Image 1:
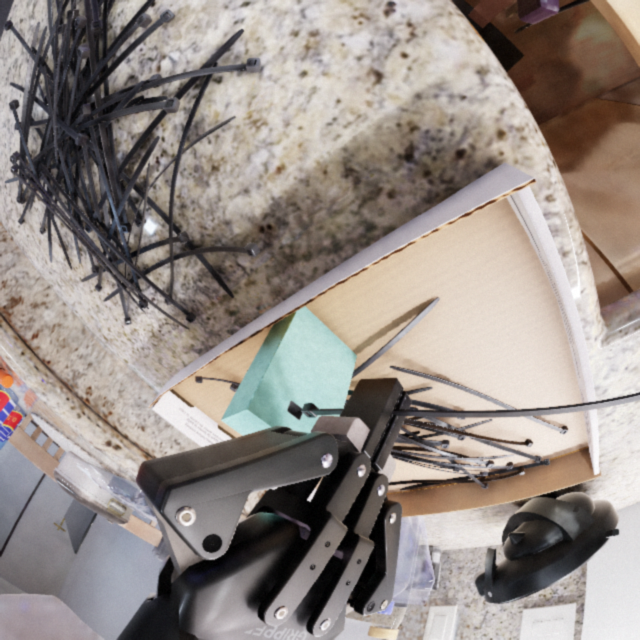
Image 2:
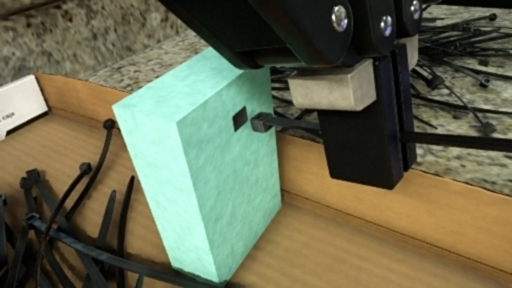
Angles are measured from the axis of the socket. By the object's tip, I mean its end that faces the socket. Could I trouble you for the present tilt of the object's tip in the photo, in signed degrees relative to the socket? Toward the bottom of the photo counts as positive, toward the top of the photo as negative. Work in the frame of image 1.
-14°

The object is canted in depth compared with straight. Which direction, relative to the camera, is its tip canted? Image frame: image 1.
Away from the camera

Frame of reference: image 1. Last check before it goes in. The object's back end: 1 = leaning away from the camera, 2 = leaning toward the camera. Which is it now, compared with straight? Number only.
2

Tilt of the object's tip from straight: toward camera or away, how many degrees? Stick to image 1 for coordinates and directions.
Away, 3°

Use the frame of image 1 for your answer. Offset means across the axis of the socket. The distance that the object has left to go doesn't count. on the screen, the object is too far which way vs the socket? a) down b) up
a
